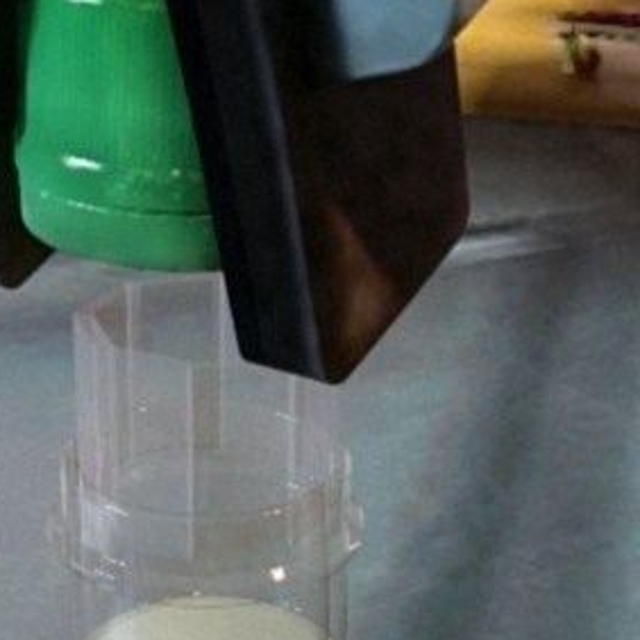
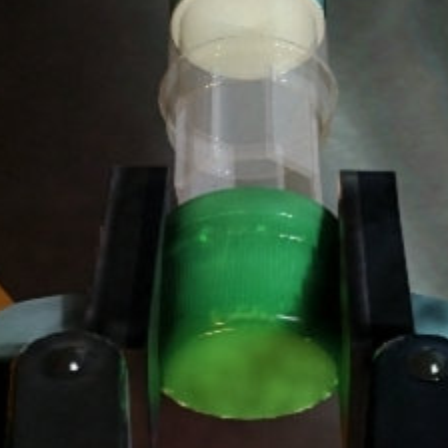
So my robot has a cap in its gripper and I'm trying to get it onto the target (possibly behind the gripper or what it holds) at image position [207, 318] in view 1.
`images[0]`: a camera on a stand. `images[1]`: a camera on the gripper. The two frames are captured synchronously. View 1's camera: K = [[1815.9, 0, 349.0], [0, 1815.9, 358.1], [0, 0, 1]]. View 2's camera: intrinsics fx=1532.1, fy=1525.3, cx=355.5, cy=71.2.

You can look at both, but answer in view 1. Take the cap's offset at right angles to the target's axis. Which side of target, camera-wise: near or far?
Near.
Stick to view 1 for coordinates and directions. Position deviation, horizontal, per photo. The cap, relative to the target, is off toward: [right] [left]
Left
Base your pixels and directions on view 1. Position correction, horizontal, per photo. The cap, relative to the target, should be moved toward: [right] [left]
Right
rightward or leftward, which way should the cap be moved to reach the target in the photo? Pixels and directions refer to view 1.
rightward
